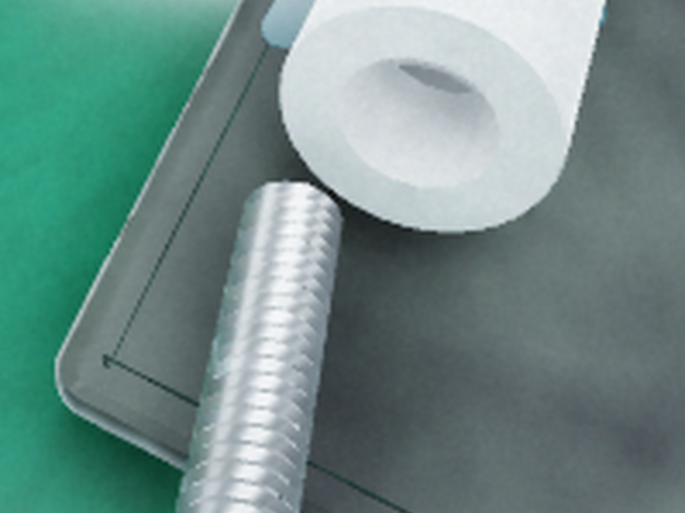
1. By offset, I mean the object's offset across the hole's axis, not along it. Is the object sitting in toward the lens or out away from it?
out
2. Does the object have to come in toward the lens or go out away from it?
in
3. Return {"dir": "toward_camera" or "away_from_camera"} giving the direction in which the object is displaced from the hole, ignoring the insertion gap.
{"dir": "away_from_camera"}
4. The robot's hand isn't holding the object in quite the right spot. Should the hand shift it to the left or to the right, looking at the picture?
It should shift it to the right.
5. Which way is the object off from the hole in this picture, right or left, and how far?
Left, 6 mm
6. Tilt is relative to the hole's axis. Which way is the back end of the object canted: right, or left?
It's canted right.
